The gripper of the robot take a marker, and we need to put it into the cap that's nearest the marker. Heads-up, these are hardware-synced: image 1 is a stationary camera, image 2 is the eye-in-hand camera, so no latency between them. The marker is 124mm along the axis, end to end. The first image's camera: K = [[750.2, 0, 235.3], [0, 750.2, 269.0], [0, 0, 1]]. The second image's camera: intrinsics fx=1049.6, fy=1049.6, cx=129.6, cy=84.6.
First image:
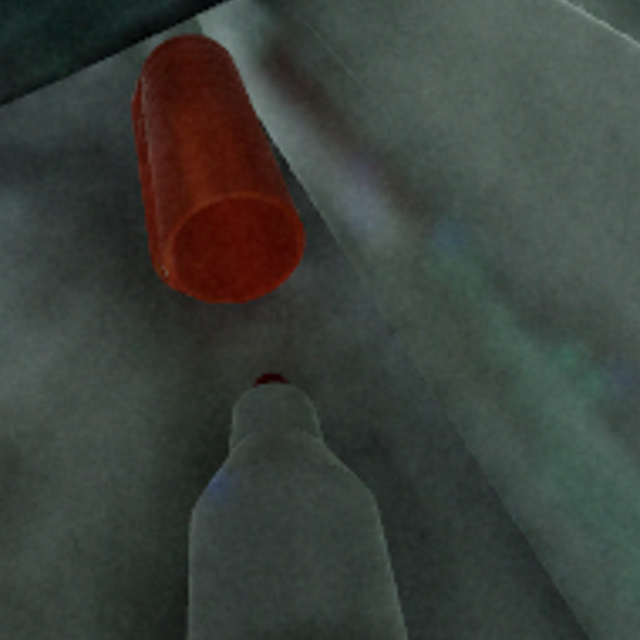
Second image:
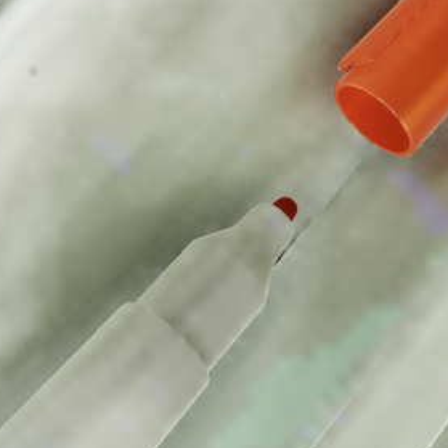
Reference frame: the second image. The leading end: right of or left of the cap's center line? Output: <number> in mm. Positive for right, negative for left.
-0.3
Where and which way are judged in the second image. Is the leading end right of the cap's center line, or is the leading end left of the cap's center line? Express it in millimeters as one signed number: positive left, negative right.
+0.3
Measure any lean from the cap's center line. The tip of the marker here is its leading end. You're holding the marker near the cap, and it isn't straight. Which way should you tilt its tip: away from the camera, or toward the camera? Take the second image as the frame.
toward
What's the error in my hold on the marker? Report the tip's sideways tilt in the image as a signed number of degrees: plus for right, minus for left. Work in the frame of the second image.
-2°
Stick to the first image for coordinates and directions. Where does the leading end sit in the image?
(270, 380)
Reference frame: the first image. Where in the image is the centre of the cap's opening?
(235, 250)
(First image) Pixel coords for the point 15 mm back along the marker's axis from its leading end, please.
(283, 513)
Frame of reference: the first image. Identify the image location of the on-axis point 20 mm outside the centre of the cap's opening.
(271, 388)
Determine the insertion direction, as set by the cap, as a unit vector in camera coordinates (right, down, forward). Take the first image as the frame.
[-0.17, -0.64, 0.75]
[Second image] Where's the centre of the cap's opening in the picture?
(373, 119)
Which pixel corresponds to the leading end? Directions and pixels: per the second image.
(291, 201)
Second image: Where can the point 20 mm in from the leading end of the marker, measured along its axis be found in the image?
(209, 293)
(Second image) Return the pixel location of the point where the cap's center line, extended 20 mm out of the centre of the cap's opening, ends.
(288, 208)
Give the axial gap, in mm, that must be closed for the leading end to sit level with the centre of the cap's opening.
18.8 mm
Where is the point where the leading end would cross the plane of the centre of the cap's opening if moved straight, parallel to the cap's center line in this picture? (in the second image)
(371, 119)
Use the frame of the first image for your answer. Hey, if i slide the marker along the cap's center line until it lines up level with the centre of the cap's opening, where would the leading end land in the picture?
(236, 253)
